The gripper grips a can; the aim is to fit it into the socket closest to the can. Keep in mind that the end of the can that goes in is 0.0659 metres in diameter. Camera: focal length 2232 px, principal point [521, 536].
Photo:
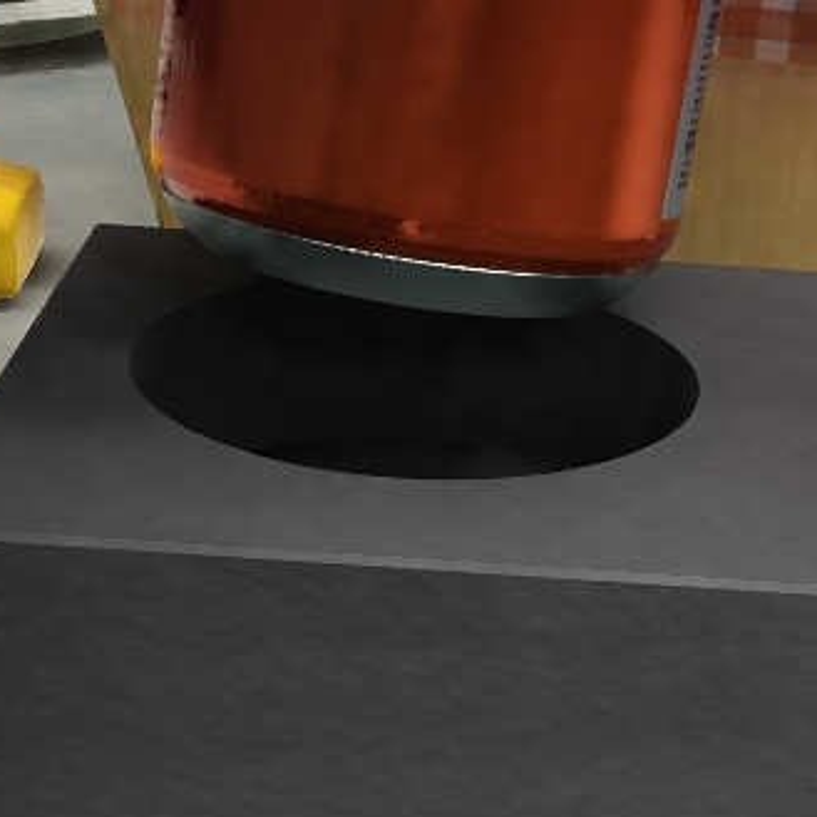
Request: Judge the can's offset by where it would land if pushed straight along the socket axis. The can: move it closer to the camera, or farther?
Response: Closer

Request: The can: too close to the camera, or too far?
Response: Too far

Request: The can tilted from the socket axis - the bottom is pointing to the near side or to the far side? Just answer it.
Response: near side

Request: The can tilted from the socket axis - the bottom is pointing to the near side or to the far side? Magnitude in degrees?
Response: near side, 8 deg

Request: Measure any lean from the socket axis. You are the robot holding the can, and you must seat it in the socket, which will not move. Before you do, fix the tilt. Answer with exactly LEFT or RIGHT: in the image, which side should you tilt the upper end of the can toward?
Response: LEFT

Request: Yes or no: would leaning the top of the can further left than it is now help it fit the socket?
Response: yes
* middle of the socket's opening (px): [416, 365]
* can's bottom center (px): [404, 266]
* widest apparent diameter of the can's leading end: 438 px
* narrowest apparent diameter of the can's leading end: 79 px
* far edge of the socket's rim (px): [419, 274]
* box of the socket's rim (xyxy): [129, 273, 699, 479]
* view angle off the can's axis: 80 deg
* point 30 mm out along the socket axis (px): [428, 118]
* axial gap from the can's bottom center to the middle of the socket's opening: 6.5 mm
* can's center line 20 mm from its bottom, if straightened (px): [411, 109]
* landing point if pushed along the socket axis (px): [402, 315]
